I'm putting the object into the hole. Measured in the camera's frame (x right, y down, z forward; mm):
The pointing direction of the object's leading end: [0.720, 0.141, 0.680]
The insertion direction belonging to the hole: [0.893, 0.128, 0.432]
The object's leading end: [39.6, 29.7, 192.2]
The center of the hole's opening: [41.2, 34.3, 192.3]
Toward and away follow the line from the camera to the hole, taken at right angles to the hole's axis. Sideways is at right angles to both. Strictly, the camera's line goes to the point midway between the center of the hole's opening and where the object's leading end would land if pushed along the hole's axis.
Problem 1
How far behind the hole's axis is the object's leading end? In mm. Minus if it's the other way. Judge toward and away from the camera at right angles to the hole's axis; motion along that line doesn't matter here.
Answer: 0.1
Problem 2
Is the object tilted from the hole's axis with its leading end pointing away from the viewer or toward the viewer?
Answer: Away
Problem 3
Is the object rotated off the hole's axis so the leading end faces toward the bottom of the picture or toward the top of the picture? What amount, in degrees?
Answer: Up, 0.7°
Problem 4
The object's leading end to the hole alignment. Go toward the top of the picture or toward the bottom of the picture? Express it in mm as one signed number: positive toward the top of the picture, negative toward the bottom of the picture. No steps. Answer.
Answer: -4.4
